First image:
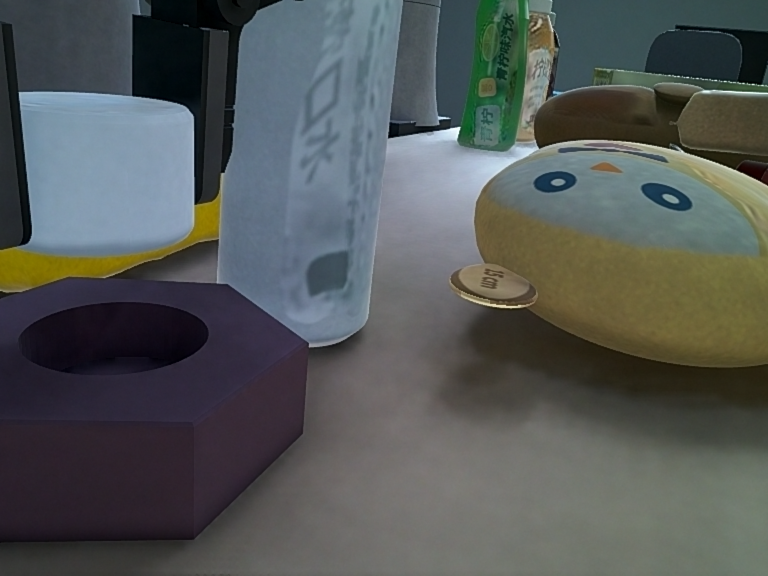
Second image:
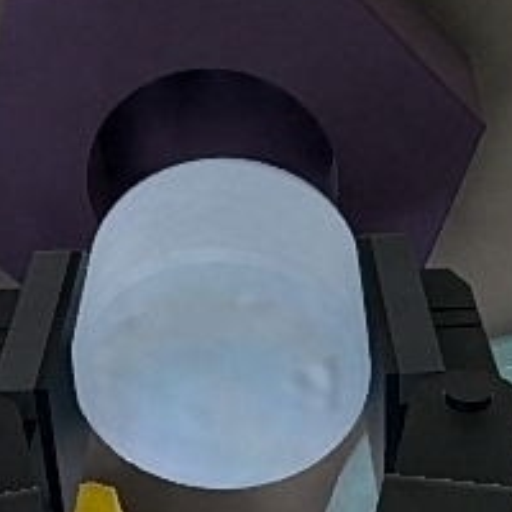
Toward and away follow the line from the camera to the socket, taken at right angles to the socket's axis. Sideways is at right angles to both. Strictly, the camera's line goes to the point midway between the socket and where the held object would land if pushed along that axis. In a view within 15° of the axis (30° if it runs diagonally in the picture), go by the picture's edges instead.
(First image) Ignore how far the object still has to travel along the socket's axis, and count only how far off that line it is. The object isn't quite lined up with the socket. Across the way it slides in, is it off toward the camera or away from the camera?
toward
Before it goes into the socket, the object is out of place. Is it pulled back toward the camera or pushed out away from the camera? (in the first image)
Pulled back
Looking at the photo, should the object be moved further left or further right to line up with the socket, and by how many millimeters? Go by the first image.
Further right, 3 mm
